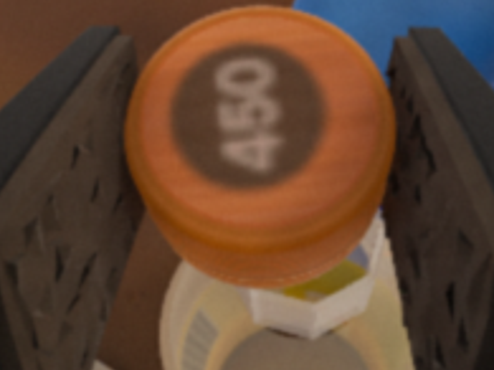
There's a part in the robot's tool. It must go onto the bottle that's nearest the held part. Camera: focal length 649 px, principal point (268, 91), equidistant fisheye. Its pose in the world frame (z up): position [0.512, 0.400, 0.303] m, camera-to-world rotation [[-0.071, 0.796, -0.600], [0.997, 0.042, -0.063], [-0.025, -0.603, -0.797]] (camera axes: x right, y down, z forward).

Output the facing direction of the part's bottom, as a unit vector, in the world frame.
[-0.15, 0.00, -0.99]

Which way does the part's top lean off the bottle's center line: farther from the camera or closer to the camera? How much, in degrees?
Closer, 9 degrees

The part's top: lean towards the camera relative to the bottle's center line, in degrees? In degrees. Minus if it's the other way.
9

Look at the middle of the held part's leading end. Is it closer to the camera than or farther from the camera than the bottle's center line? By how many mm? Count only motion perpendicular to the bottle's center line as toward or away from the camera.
Farther, 1.2 mm

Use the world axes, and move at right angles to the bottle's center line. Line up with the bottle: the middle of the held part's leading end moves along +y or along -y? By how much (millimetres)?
+y, 6.0 mm

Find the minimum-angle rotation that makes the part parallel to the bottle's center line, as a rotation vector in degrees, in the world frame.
[0, -9, 0]

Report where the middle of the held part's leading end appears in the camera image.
(264, 174)

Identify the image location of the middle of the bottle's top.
(305, 232)

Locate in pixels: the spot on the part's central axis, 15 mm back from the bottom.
(259, 127)

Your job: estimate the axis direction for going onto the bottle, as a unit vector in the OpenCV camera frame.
[0.03, 0.60, 0.80]

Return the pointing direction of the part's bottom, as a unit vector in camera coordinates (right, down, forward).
[0.03, 0.48, 0.88]

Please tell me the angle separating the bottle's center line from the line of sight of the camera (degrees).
25 degrees

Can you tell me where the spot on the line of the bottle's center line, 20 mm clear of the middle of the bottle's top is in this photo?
(309, 168)

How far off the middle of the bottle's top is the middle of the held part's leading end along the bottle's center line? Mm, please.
16.3 mm

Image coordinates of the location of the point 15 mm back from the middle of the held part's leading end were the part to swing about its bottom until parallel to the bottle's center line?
(260, 110)

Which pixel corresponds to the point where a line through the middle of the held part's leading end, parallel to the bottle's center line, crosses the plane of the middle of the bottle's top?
(267, 225)

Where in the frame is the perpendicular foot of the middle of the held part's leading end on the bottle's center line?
(308, 182)
